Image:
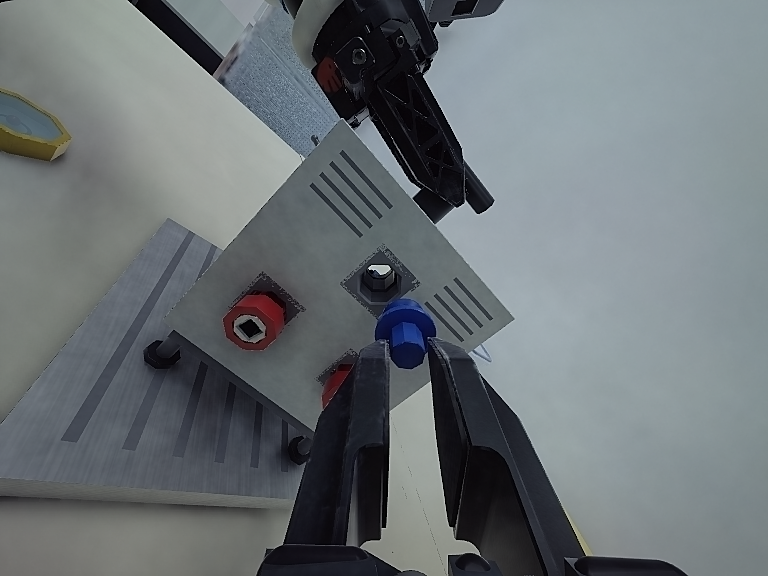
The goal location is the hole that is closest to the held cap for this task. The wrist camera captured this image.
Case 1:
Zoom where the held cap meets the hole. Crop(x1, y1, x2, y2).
crop(360, 230, 500, 370)
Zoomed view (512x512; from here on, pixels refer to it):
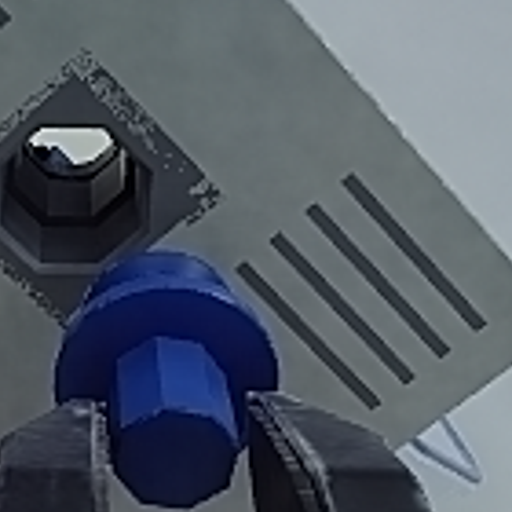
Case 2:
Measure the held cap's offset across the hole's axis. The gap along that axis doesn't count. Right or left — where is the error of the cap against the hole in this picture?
Right
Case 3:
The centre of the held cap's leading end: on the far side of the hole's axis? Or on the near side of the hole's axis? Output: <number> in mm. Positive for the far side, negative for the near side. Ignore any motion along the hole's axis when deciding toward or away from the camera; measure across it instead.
8
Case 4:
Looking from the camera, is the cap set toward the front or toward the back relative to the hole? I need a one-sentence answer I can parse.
It is set toward the back.
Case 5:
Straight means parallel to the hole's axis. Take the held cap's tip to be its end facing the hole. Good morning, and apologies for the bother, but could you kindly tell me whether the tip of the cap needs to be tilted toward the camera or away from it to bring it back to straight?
Away
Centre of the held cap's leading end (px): (157, 313)
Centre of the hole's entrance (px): (70, 199)
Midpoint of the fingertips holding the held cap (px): (163, 421)
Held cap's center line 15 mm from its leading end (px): (166, 383)
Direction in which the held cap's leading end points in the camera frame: [0.00, -0.38, 0.92]
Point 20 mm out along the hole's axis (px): (70, 260)
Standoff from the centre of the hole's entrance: 19 mm
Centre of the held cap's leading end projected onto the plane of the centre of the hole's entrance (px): (146, 248)
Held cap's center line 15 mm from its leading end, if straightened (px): (168, 379)
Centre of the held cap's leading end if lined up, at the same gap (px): (70, 257)
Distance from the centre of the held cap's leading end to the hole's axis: 12 mm
